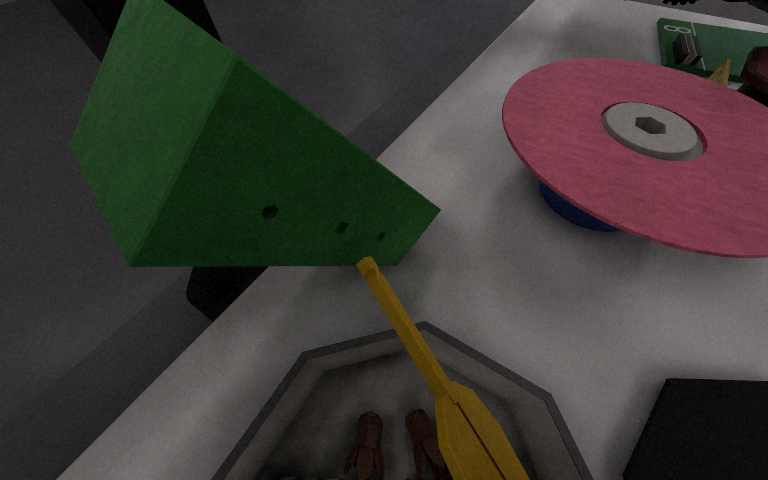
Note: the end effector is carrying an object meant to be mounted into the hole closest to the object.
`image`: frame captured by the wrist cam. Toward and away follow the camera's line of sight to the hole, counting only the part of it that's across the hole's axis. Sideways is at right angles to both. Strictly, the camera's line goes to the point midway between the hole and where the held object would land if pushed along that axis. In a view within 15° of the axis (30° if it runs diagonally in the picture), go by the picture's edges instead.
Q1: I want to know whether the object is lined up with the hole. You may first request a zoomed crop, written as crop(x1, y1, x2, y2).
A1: crop(260, 170, 460, 370)
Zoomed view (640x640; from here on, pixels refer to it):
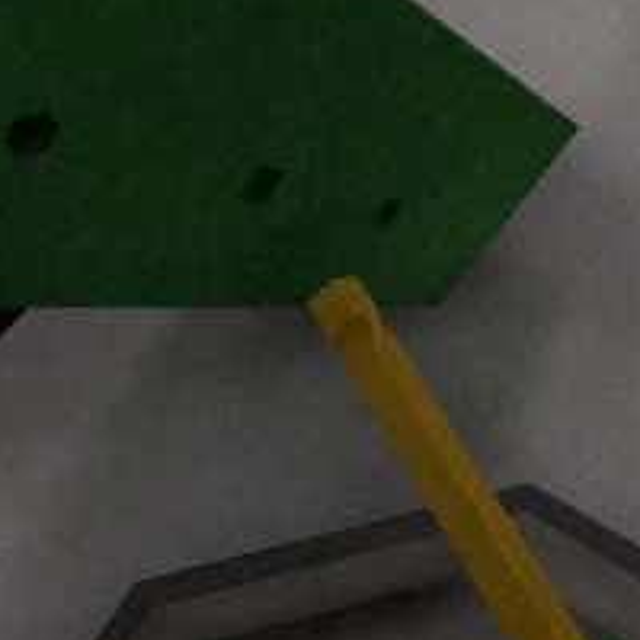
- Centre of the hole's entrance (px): (262, 185)
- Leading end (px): (331, 289)
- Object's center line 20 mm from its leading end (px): (424, 439)
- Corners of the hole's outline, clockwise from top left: (261, 165), (285, 171), (262, 204), (237, 199)
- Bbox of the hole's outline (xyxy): [237, 165, 285, 204]
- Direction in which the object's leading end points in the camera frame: [-0.52, -0.79, 0.32]
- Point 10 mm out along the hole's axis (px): (310, 231)
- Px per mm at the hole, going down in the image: 7.5
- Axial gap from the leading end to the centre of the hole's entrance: 21.0 mm
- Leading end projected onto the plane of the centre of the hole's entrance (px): (221, 180)
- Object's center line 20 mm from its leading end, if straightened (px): (454, 410)

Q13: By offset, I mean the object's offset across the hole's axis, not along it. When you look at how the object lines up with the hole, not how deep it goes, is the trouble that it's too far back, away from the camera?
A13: No

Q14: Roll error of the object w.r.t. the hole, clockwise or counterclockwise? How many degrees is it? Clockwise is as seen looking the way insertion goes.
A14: Can't tell exactly from this view: somewhere between 15° clockwise and 20° counterclockwise. A closer look or another angle would help.

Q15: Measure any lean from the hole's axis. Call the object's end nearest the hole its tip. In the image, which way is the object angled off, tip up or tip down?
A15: Tip up
